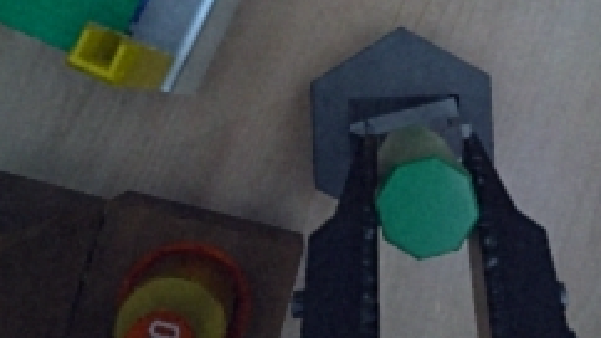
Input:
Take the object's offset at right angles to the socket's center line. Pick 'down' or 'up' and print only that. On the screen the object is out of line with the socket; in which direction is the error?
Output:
down

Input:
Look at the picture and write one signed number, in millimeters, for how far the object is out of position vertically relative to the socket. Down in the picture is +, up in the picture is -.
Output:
+3.7 mm

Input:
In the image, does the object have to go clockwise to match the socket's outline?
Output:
Yes.

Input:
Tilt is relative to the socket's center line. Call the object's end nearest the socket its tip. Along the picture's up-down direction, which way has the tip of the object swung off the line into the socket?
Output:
Upward

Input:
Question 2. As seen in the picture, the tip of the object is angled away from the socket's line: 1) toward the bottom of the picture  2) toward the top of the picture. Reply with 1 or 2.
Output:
2

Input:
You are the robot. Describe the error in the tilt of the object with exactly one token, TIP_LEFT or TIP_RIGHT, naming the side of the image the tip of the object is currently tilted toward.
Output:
TIP_RIGHT

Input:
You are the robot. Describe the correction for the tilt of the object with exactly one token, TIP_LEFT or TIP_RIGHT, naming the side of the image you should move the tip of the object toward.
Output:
TIP_LEFT

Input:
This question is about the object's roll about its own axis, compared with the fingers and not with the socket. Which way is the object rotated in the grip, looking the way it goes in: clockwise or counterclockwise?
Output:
counterclockwise

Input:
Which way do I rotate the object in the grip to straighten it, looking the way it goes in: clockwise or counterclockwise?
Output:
clockwise
